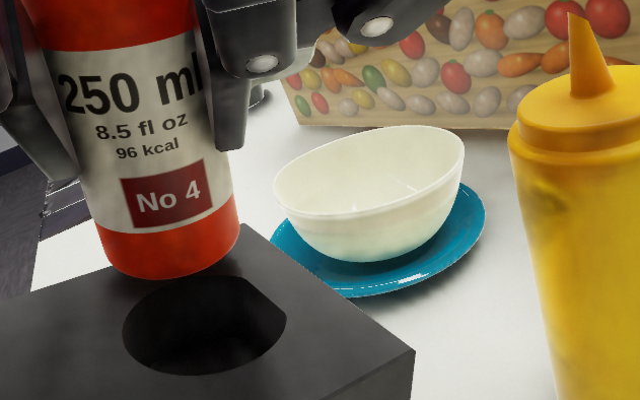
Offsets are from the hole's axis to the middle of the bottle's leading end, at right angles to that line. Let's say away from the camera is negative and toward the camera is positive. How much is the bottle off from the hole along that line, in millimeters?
-23.7 mm
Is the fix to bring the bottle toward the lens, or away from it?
Toward the lens, 23.7 mm.
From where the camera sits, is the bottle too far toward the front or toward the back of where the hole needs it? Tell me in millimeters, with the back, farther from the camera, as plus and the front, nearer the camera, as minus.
+23.7 mm
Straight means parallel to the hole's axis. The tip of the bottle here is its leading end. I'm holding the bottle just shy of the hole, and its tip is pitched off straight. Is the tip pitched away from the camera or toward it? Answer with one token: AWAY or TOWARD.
AWAY
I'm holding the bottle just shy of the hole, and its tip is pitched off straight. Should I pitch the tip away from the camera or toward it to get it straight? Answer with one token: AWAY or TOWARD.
TOWARD
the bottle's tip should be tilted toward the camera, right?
yes
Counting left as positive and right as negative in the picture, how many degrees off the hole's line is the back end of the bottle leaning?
6°
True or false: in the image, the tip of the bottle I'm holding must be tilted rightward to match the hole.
False
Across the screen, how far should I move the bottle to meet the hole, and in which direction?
4.7 mm to the right
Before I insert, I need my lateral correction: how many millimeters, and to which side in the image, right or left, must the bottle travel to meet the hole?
4.7 mm, right
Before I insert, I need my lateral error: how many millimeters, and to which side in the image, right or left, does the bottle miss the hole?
4.7 mm, left
